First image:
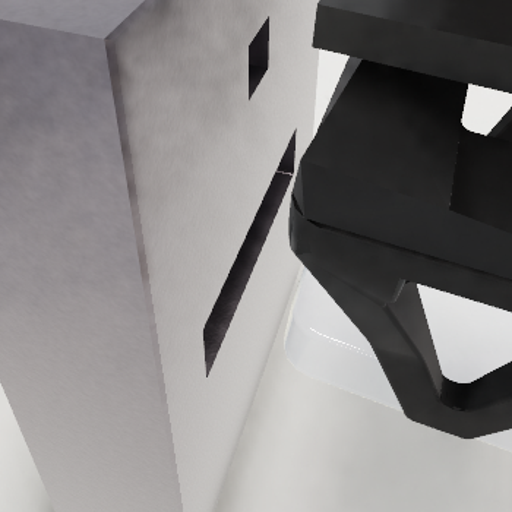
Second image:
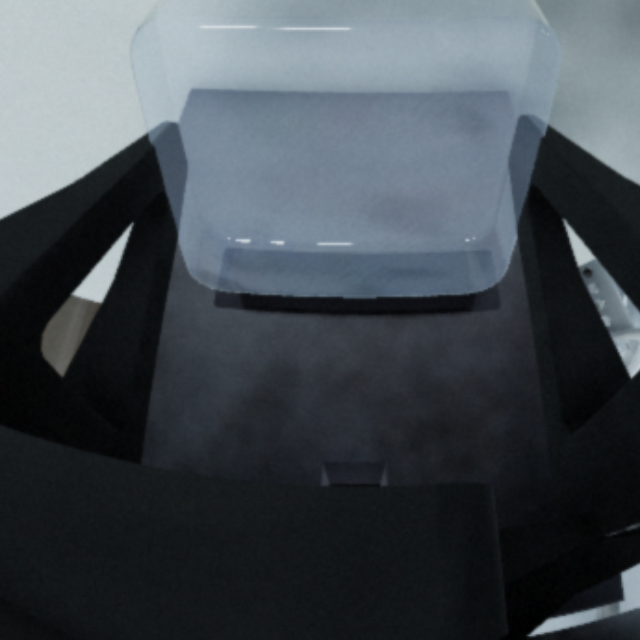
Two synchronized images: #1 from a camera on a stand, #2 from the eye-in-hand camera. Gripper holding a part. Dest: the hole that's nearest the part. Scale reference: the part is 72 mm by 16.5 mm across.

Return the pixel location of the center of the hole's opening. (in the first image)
[257, 235]

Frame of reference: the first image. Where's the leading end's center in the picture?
[319, 228]

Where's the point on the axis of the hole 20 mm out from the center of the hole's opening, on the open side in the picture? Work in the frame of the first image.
[329, 254]

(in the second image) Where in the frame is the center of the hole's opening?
[357, 283]

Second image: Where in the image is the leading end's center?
[346, 271]

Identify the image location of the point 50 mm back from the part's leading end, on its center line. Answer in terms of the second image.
[345, 107]

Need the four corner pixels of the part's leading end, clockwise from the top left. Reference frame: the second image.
[219, 240], [475, 242], [486, 294], [207, 291]

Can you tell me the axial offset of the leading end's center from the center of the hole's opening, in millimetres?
16.2 mm

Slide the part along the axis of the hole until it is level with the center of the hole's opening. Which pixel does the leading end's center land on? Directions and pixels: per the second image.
[347, 301]

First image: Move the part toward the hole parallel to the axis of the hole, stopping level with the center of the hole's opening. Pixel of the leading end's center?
[260, 214]

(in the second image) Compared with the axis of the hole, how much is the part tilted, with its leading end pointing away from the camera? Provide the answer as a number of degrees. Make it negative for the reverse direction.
-6

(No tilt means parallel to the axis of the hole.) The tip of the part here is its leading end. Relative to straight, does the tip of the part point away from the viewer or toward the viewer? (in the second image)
toward

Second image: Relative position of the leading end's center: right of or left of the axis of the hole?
left

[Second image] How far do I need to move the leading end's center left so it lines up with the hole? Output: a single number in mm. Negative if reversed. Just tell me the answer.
-2.6

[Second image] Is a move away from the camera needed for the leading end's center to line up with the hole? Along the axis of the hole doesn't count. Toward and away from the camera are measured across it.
yes

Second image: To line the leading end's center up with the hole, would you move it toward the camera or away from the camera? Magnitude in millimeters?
away, 5.7 mm

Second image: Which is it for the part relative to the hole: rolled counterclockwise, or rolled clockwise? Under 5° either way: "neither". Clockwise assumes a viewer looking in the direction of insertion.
neither

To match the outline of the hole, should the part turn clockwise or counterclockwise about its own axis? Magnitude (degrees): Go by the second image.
clockwise, 1°

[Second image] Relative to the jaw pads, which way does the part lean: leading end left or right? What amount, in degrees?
0°

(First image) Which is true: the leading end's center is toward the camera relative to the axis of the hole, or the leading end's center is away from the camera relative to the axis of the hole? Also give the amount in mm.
toward, 2.7 mm

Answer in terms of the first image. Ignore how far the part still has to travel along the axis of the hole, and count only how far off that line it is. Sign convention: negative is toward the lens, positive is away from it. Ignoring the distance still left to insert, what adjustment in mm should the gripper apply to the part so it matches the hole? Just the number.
2.7
